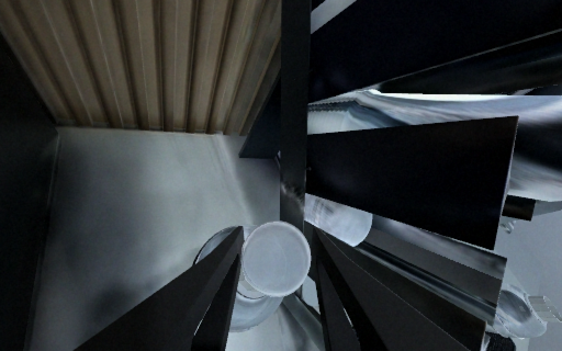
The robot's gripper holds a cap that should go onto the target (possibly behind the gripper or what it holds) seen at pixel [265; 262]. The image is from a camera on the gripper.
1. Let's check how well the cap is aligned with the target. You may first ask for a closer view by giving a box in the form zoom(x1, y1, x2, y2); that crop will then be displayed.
zoom(210, 210, 330, 330)
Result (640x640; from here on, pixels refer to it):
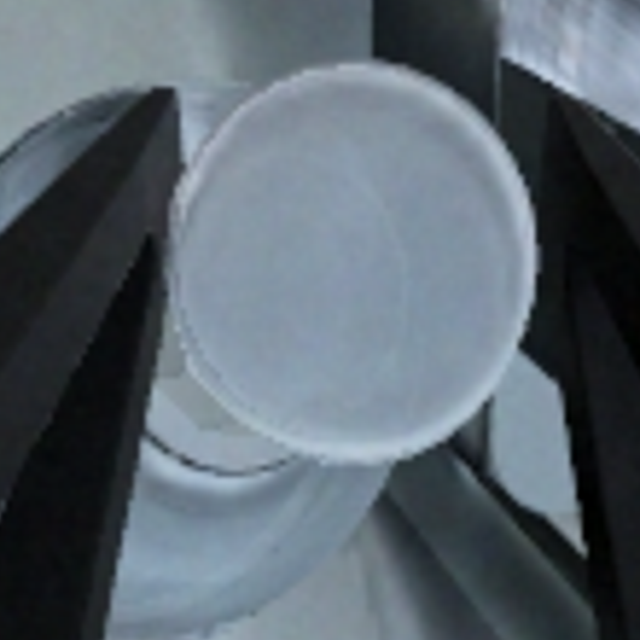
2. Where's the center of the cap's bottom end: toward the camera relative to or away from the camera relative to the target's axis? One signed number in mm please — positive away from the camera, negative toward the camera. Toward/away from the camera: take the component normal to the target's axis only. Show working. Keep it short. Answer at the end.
Leading end at (357, 258), target at (296, 281)
Gap along the axis ≈ 20.0 mm
Pushed straight on, it lands at (293, 282)
Its miss has a component of 3.3 px toward the camera
Scale that way ≈ 6.74 px/mm
Offset = 3.3 / 6.74 = 0.5 mm
So: -0.5
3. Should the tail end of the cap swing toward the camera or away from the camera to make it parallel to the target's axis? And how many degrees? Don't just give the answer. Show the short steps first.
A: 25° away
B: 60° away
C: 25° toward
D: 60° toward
Leading end at (357, 258)
20 mm back along its center line: (361, 237)
If it were straight, that would be at (438, 228)
The difference has a component of 67.1 px toward the camera
At about 8.13 px/mm, that's 67.1 / 8.13 = 8.3 mm
Its tail end leans asin(8.3 / 20) = 25° that way, so its leading end points away from the camera
So: A
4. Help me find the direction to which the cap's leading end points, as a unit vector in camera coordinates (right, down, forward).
[-0.04, 0.50, 0.86]
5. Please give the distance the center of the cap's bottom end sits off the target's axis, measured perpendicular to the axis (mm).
0.5
